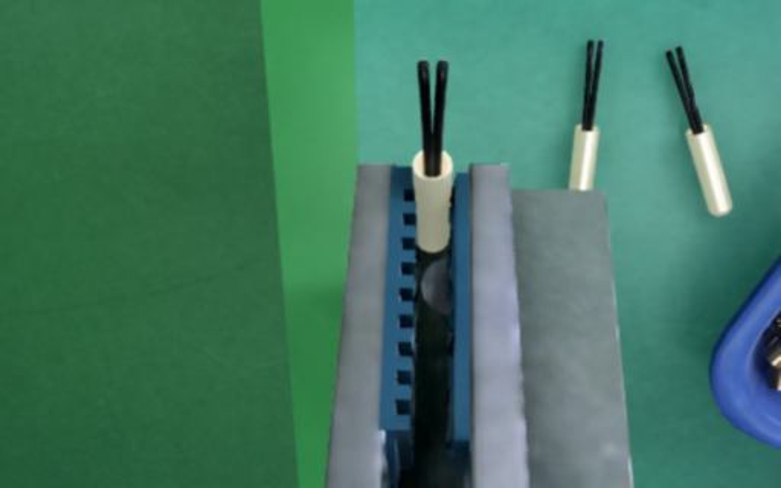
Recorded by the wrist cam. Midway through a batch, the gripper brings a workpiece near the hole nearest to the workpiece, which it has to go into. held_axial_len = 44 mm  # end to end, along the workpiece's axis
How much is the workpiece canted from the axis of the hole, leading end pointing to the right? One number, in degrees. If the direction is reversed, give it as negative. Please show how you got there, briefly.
Leading end at (432, 241)
30 mm back along its center line: (432, 133)
If it were straight, that would be at (434, 135)
The difference has a component of 2.3 px to the left
At about 7.33 px/mm, that's 2.3 / 7.33 = 0.3 mm
Its tail end leans asin(0.3 / 30) = 1° that way, so its leading end points to the right
Answer: +1
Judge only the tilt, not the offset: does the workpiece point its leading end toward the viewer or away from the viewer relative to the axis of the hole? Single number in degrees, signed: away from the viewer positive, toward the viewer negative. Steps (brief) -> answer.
If it were straight, the workpiece would be seen about 29° from end-on
It's seen about 29° from end-on
Its tail end leans 29 - 29 = 0°
Answer: 0
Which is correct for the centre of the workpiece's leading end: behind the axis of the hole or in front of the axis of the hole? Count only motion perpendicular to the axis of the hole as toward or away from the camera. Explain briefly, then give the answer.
Leading end at (432, 241), hole at (452, 285)
Gap along the axis ≈ 12.7 mm
Pushed straight in, it lands at (431, 274)
Its miss has a component of 10.1 px away from the viewer
Scale that way ≈ 4.97 px/mm
Offset = 10.1 / 4.97 = 2.0 mm
Answer: behind
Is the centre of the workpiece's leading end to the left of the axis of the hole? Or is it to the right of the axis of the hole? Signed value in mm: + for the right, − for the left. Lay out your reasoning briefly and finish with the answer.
Leading end at (432, 241), hole at (452, 285)
Gap along the axis ≈ 12.7 mm
Pushed straight in, it lands at (431, 274)
Its miss has a component of 21.1 px to the left
Scale that way ≈ 5.54 px/mm
Offset = 21.1 / 5.54 = 3.8 mm
Answer: -3.8
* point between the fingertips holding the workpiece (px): (432, 206)
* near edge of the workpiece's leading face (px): (431, 256)
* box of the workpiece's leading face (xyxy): [415, 226, 449, 255]
